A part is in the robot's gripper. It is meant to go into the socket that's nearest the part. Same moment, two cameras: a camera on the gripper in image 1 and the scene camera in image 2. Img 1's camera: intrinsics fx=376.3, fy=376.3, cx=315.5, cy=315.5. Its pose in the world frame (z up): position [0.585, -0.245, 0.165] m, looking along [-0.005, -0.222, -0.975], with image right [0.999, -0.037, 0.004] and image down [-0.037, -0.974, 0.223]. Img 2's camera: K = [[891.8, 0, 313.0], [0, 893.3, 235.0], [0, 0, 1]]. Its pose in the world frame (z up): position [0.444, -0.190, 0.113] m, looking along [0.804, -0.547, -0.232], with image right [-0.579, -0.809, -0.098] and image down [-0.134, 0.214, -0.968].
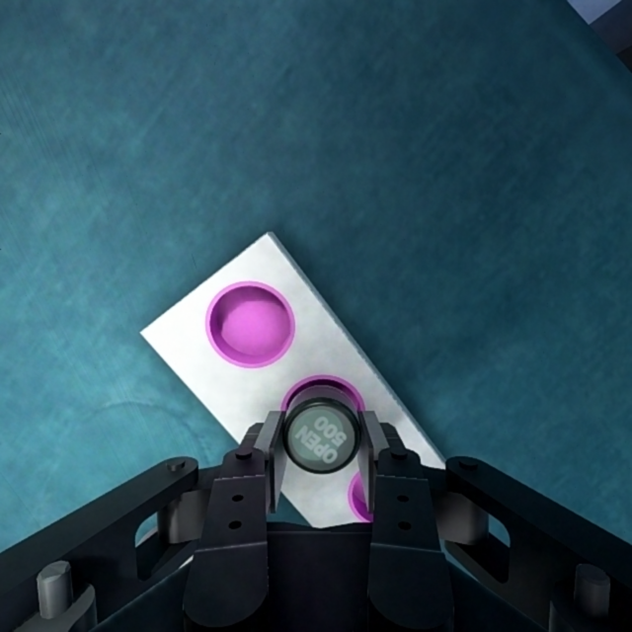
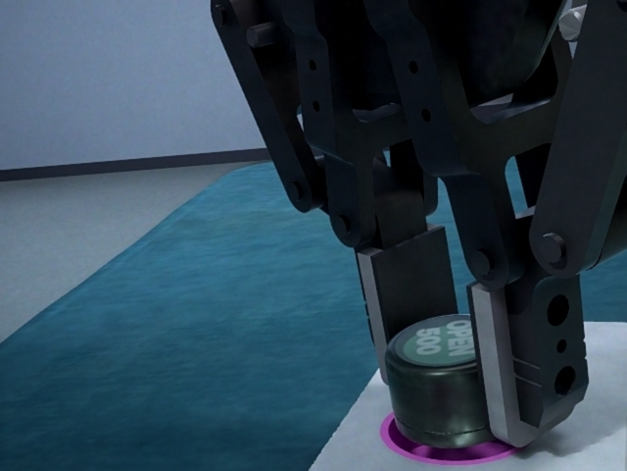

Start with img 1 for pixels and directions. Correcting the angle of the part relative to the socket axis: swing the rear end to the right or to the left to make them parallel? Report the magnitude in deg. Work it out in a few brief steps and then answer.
Leading end at (322, 419)
10 mm back along its center line: (322, 428)
If it were straight, that would be at (322, 432)
The difference has a component of 0.5 px to the left
At about 2.56 px/mm, that's 0.5 / 2.56 = 0.2 mm
Its rear end leans asin(0.2 / 10) = 1° that way, so its leading end points to the right
Answer: 1° right
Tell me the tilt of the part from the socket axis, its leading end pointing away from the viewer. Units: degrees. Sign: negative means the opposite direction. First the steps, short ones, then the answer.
If it were straight, the part would be seen about 28° from end-on
It's seen about 21° from end-on
Its rear end leans 28 - 21 = 7° toward the viewer, so its leading end points away from the viewer
Answer: 7
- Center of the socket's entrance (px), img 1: (322, 414)
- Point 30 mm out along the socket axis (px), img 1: (324, 456)
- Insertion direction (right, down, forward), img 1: [0.00, -0.22, 0.97]
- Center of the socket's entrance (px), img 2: (457, 426)
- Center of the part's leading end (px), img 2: (458, 412)
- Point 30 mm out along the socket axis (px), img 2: (449, 304)
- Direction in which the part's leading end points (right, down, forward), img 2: [0.19, 0.93, 0.32]
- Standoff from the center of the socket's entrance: 3.7 mm
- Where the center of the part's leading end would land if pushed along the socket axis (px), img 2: (459, 427)
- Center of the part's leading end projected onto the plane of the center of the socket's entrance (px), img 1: (322, 415)
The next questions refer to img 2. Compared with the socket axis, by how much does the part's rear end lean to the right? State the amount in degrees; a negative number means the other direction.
-5
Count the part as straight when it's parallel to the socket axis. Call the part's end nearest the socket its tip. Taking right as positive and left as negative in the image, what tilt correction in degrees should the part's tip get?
-5°
